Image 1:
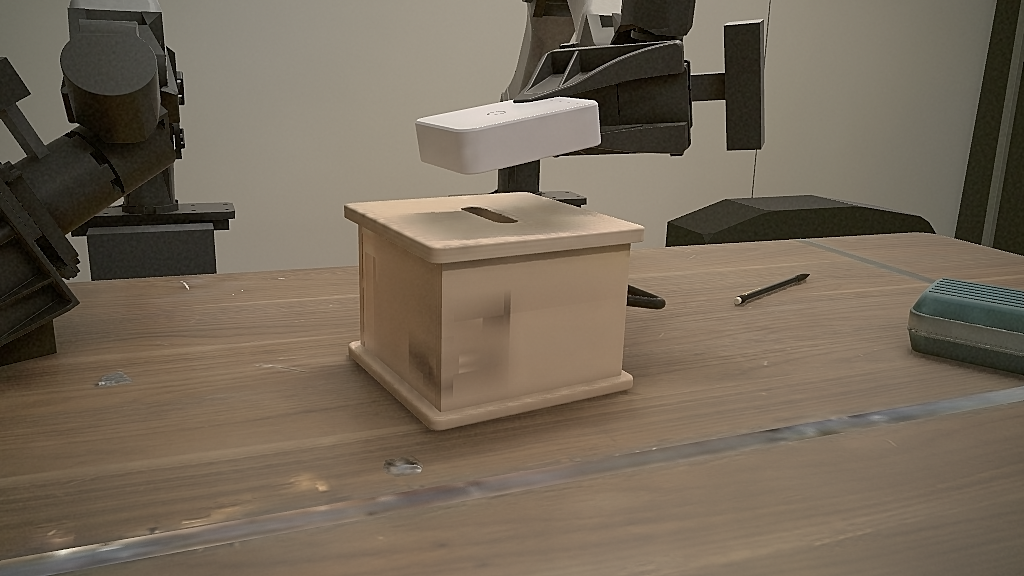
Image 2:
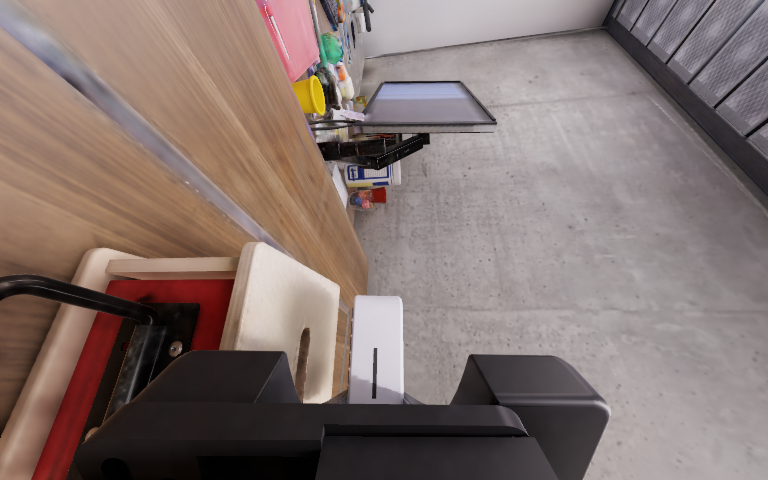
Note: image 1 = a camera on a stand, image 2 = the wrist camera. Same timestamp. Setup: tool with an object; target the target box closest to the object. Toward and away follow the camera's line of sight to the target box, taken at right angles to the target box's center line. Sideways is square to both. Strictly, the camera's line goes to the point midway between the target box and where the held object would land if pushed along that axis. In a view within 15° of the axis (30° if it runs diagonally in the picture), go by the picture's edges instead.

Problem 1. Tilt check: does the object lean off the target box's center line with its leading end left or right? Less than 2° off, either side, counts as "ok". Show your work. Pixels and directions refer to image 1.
Leading end at [509, 153]
20 mm back along its center line: [506, 122]
If it were straight, that would be at [510, 122]
The difference has a component of 4.6 px left
At about 1.56 px/mm, that's 4.6 / 1.56 = 2.9 mm
Its rear end leans asin(2.9 / 20) = 8° that way, so its leading end points right
Answer: Right
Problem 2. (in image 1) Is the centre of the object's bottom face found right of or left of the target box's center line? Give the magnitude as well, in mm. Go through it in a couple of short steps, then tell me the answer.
Leading end at [509, 153], target box at [488, 214]
Gap along the axis ≈ 41.0 mm
Pushed straight on, it lands at [508, 216]
Its miss has a component of 19.7 px right
Scale that way ≈ 1.51 px/mm
Offset = 19.7 / 1.51 = 13.0 mm
Answer: 13.0 mm right
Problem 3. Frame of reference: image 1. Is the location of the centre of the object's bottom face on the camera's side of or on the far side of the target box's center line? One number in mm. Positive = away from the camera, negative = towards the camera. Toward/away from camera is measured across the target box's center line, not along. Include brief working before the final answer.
Image 1: leading end at [509, 153], target box at [488, 214]
Image 2: leading end at [354, 361], target box at [301, 371]
Let g be the gap along the axis, d the offset away from image 1's camera, and s the offset to the right in image 1
s ≈ 13.1 mm
In image 1 it looks 39.7 mm out along the axis: 0.98 g + 0.19 d = 39.7
In image 2 it looks -7.3 mm across the axis (down is positive): 0.93 d - 0.36 s = -7.3
Solving: g = 41.0 mm, d = -2.8 mm
Answer: -2.8
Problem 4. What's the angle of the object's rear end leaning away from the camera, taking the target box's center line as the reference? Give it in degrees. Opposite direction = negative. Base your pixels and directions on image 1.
-5
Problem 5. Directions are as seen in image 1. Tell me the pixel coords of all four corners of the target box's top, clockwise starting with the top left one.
[340, 203], [526, 191], [649, 227], [433, 248]
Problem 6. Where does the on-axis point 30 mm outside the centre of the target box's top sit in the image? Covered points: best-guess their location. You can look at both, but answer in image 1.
[489, 169]
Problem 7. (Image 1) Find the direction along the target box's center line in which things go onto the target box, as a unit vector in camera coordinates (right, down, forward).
[-0.03, 0.96, 0.27]
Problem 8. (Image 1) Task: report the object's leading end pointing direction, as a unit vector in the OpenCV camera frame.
[0.12, 0.93, 0.35]
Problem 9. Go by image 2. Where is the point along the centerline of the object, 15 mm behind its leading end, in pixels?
[376, 361]
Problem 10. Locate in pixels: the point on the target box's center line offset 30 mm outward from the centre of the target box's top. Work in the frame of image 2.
[342, 373]
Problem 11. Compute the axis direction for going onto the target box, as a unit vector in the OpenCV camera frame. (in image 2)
[-0.99, 0.03, 0.13]
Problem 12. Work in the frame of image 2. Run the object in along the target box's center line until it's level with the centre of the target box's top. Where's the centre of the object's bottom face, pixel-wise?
[297, 359]
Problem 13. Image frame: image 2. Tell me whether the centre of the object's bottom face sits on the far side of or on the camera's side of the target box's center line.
Camera's side
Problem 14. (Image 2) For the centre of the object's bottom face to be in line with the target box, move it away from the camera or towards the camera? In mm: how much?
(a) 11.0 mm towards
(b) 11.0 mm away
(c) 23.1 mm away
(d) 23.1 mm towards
b
